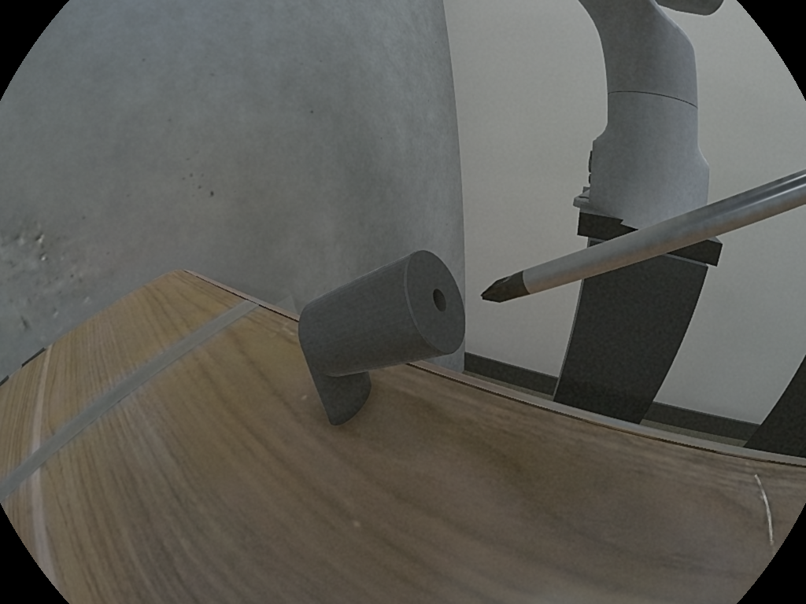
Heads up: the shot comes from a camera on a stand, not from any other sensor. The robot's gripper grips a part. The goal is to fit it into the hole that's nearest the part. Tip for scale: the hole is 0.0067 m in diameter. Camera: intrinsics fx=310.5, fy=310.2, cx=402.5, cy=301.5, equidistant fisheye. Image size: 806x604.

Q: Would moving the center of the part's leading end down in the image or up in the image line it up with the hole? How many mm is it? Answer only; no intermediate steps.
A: up, 3 mm
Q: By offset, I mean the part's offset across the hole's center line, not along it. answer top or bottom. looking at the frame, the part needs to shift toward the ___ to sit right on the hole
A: top
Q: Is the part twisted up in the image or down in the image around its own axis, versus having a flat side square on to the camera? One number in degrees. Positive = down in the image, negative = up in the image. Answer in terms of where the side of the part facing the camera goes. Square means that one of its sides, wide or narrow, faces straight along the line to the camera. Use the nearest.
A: +18
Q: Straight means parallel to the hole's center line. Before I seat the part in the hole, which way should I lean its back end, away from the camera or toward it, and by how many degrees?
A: Away from the camera, by 13 degrees.
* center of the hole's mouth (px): (439, 300)
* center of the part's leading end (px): (482, 296)
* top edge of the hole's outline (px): (436, 288)
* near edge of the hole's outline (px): (434, 301)
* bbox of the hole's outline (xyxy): [433, 288, 446, 311]
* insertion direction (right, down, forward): [-0.78, 0.28, 0.56]
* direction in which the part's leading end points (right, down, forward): [-0.63, 0.23, 0.74]
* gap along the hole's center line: 12 mm
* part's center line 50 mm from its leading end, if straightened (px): (668, 233)
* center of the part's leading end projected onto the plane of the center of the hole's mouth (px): (443, 308)
